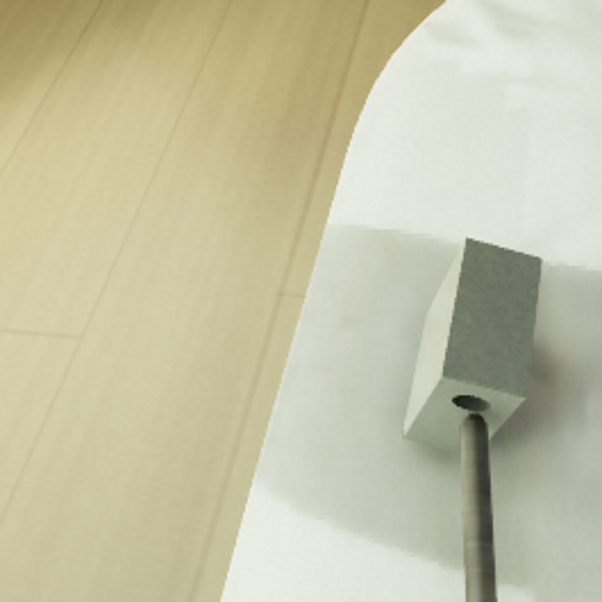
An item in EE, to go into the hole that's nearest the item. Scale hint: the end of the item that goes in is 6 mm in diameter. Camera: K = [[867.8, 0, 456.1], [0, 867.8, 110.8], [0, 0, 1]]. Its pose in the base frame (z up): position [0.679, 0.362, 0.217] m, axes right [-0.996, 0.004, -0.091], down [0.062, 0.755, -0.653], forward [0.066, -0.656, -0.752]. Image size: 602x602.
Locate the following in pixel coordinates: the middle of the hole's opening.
[471, 403]
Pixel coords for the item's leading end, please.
[473, 416]
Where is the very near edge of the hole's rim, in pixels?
[472, 395]
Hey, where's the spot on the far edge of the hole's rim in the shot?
[470, 410]
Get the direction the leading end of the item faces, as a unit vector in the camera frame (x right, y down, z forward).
[-0.03, -0.76, 0.64]
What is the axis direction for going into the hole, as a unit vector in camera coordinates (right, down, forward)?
[0.16, -0.76, 0.64]
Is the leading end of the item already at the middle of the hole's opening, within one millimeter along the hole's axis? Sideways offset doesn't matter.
Yes
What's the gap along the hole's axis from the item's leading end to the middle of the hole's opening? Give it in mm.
1 mm
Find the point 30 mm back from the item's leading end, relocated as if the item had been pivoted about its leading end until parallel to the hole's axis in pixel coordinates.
[450, 569]
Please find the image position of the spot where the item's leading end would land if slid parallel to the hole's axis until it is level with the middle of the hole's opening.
[473, 413]
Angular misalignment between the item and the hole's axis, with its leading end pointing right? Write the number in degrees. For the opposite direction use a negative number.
-11.0
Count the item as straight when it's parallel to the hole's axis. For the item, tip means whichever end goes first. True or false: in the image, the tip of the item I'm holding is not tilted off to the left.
False
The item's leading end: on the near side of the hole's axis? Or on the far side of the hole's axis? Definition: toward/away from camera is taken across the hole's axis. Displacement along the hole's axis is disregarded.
Far side
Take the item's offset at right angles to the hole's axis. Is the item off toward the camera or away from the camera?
away from the camera
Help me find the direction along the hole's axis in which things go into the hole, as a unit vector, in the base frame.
[-0.16, -0.99, 0.00]
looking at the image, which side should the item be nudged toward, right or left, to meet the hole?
left
